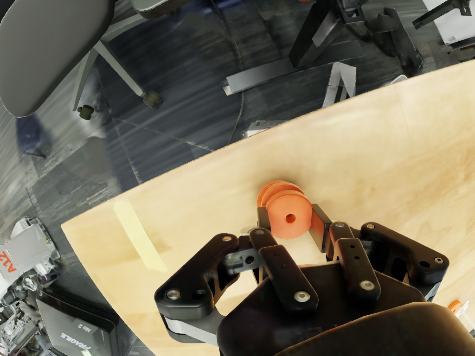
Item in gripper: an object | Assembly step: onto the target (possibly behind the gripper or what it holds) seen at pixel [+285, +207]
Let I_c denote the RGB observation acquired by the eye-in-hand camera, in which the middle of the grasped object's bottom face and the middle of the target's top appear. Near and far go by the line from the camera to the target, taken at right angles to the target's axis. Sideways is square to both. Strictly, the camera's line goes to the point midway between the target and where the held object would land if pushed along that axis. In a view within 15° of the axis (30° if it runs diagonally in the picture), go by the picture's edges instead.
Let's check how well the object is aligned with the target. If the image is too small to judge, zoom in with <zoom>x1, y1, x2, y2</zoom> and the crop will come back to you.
<zoom>230, 150, 330, 250</zoom>
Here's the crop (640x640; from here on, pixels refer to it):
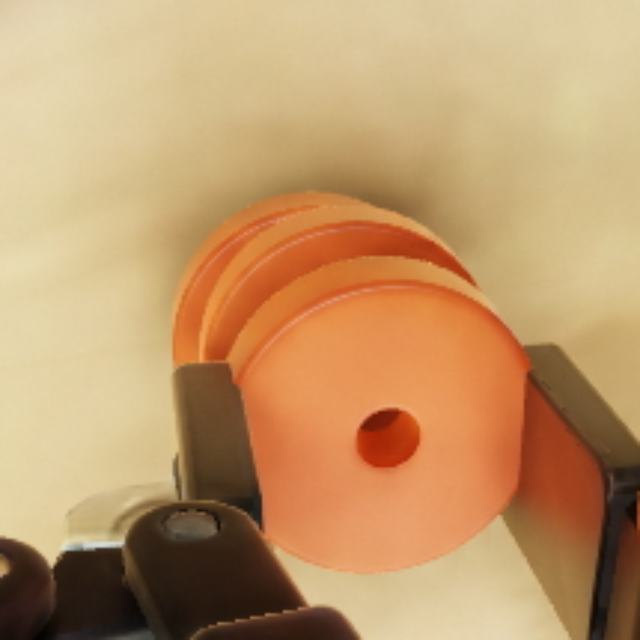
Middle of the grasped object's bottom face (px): (369, 399)
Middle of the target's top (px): (352, 368)
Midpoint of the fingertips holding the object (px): (366, 425)
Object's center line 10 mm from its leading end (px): (384, 436)
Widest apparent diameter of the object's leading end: 309 px
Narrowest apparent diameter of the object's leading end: 274 px
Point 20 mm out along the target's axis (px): (376, 430)
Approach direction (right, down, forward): [0.07, -0.22, 0.97]
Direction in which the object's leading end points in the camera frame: [0.03, -0.26, 0.96]
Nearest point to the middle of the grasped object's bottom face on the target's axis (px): (359, 386)
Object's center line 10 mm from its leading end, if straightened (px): (382, 432)
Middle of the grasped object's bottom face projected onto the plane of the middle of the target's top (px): (362, 382)

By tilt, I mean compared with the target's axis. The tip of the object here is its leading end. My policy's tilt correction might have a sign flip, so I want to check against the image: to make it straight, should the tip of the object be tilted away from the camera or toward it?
The tip should be tilted away from the camera.

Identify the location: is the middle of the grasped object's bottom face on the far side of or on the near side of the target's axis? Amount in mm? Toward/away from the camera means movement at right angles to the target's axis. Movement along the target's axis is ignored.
Far side, 2.2 mm
